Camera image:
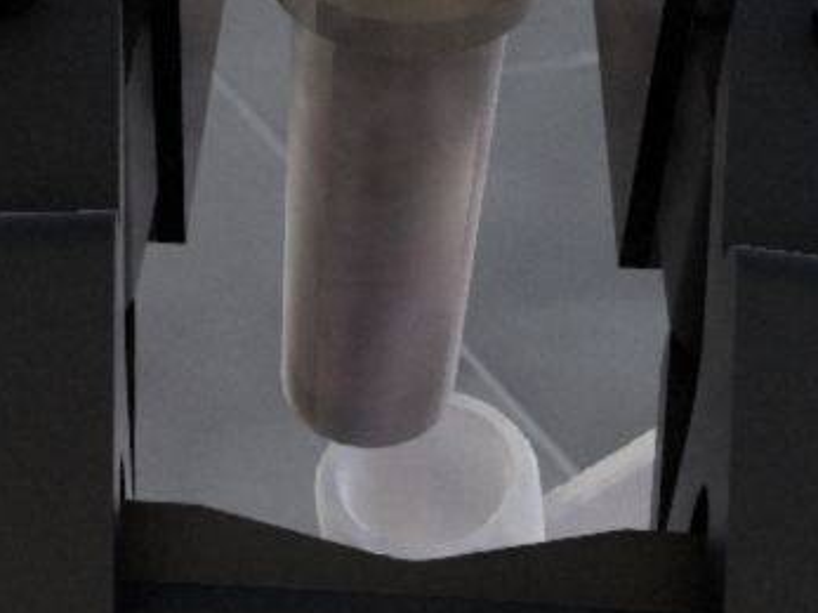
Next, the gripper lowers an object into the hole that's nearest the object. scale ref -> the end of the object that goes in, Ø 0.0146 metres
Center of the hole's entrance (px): (425, 471)
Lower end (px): (366, 392)
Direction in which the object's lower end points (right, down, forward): [-0.05, 0.65, 0.76]
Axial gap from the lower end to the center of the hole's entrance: 12.9 mm
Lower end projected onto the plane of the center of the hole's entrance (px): (380, 484)
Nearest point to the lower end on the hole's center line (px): (413, 379)
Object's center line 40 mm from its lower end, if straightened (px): (313, 35)
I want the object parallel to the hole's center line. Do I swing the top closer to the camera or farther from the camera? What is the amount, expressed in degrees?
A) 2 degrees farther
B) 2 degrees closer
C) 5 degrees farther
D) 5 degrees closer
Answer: C
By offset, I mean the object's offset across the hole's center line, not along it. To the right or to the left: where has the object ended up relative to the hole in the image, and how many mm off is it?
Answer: To the left, 4.1 mm
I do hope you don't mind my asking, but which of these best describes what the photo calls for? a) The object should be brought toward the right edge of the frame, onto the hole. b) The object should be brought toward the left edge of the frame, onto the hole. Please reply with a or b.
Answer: a
